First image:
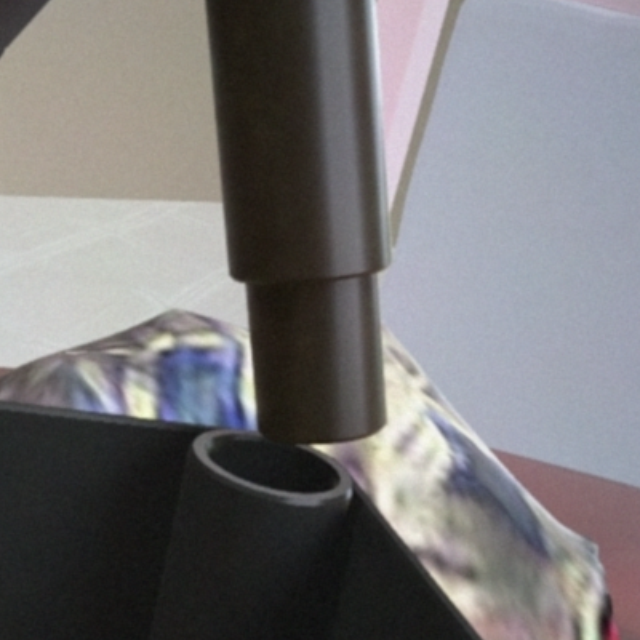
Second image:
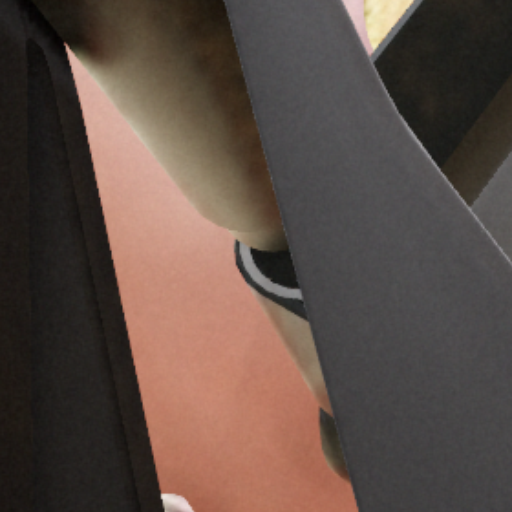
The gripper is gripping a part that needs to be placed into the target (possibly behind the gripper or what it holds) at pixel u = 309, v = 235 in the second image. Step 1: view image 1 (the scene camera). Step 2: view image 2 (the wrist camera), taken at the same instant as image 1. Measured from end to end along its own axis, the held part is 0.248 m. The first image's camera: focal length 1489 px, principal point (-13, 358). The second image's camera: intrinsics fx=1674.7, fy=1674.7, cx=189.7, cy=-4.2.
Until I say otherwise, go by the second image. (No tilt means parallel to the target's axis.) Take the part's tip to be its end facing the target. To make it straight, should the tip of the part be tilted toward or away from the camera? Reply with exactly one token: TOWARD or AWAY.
TOWARD
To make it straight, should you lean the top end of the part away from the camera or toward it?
away
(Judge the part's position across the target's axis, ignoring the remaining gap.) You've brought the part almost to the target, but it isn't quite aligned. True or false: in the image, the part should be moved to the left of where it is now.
False
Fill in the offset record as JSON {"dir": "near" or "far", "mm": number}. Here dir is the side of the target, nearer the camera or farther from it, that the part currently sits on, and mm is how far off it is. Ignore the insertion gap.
{"dir": "far", "mm": 3.9}
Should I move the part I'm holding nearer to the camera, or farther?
I should move it nearer.
